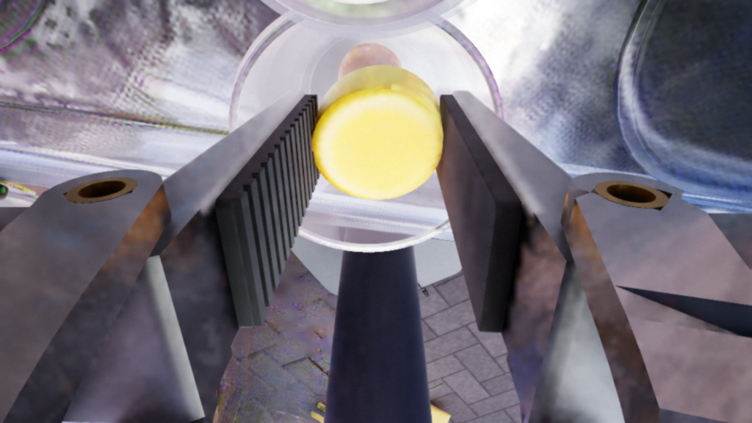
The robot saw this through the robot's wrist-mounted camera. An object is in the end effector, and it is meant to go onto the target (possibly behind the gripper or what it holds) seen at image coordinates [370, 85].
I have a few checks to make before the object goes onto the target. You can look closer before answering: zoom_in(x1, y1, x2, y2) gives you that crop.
zoom_in(240, 0, 500, 260)
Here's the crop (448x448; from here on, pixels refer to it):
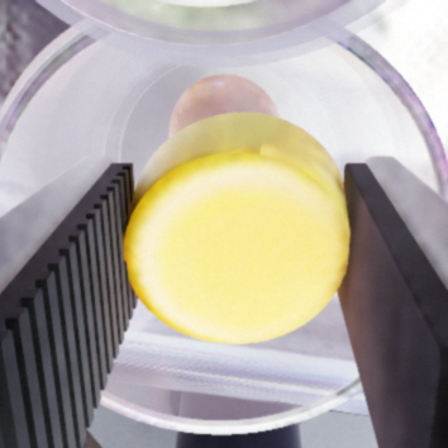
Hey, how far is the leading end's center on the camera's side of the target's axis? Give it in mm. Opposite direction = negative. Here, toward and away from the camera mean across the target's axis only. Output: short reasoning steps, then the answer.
Leading end at [238, 210], target at [224, 146]
Gap along the axis ≈ 45.0 mm
Pushed straight on, it lands at [238, 124]
Its miss has a component of 22.3 px towards the camera
Scale that way ≈ 4.88 px/mm
Offset = 22.3 / 4.88 = 4.6 mm
Answer: 4.6
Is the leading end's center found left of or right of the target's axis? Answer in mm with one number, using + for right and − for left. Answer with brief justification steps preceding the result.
Leading end at [238, 210], target at [224, 146]
Gap along the axis ≈ 45.0 mm
Pushed straight on, it lands at [238, 124]
Its miss has a component of 13.9 px right
Scale that way ≈ 4.87 px/mm
Offset = 13.9 / 4.87 = 2.9 mm
Answer: 2.9
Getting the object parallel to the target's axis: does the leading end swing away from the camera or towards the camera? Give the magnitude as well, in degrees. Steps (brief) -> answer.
Leading end at [238, 210]
10 mm back along its center line: [238, 245]
If it were straight, that would be at [238, 237]
The difference has a component of 7.8 px away from the camera
At about 6.5 px/mm, that's 7.8 / 6.5 = 1.2 mm
Its tail end leans asin(1.2 / 10) = 7° that way, so its leading end points towards the camera
Answer: 7° away
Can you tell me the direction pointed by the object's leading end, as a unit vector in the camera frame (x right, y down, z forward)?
[0.01, -0.66, 0.75]
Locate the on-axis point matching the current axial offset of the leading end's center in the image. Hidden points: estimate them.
[218, 237]
